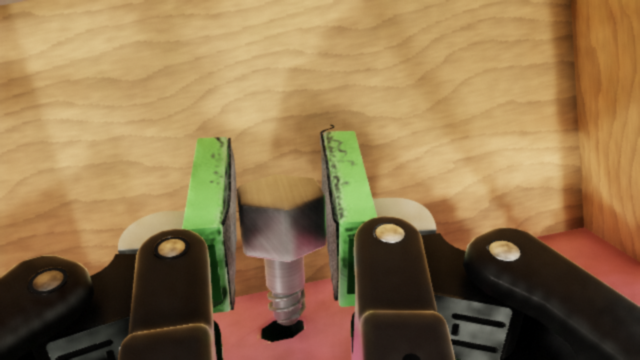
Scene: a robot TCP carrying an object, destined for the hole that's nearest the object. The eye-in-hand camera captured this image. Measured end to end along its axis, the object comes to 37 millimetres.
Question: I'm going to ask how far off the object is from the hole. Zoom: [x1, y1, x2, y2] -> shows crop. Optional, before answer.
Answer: [190, 130, 420, 360]
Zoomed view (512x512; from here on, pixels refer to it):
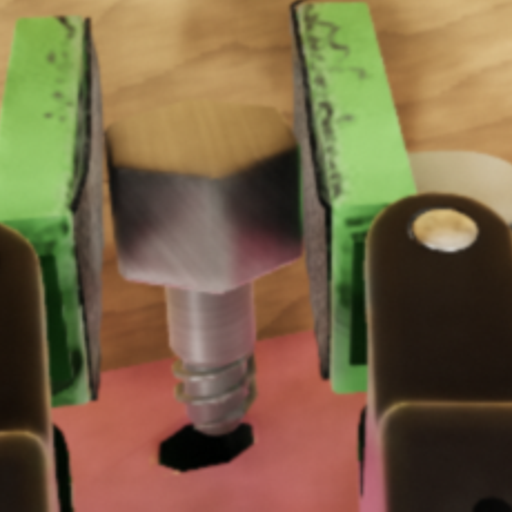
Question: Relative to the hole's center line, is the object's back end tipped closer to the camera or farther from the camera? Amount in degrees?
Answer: Closer, 7 degrees
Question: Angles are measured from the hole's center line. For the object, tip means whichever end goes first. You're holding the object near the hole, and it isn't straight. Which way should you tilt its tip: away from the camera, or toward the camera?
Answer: toward
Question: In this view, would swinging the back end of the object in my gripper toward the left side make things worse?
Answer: No
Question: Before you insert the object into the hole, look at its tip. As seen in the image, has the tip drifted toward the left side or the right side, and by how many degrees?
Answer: The left side, 7 degrees
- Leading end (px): (217, 423)
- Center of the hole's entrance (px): (204, 438)
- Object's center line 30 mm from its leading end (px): (203, 191)
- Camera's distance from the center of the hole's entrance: 15.2 cm
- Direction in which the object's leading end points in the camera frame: [0.03, 0.93, 0.36]
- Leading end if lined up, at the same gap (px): (201, 424)
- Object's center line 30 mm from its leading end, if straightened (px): (165, 185)
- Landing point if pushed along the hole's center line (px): (220, 437)
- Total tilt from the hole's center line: 10 degrees
